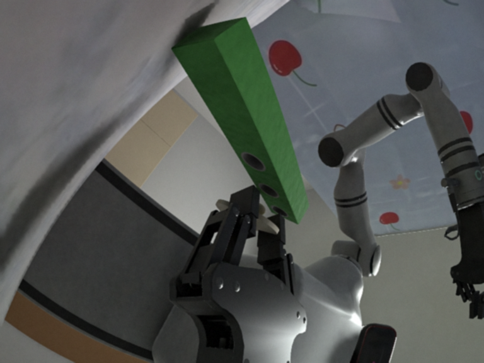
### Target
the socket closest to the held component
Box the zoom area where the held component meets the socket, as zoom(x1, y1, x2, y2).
zoom(230, 150, 330, 250)
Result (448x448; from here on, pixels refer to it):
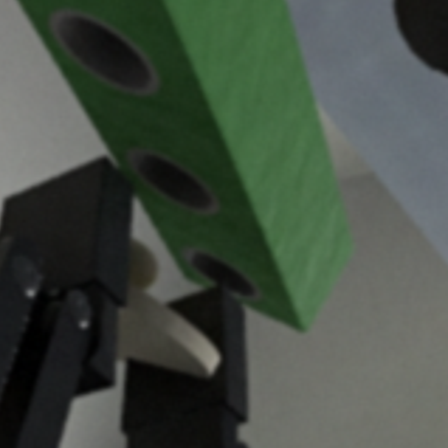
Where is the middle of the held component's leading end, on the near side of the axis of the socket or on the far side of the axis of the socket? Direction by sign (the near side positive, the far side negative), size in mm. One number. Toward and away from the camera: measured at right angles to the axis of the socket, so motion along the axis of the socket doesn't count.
0.1
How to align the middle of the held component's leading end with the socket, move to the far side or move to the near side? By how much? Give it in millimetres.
Far side, 0.1 mm
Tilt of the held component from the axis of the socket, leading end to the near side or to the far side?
Far side
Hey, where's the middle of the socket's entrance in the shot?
(172, 182)
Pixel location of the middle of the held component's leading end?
(131, 242)
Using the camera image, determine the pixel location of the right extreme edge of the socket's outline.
(211, 207)
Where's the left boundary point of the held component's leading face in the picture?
(102, 225)
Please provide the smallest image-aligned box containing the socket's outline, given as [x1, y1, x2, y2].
[132, 153, 212, 210]
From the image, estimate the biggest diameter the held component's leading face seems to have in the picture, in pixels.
68 px
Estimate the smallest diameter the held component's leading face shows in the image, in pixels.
22 px
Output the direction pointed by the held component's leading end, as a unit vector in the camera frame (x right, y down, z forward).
[0.49, -0.79, 0.37]
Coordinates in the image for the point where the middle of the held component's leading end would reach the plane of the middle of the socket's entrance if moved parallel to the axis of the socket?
(171, 181)
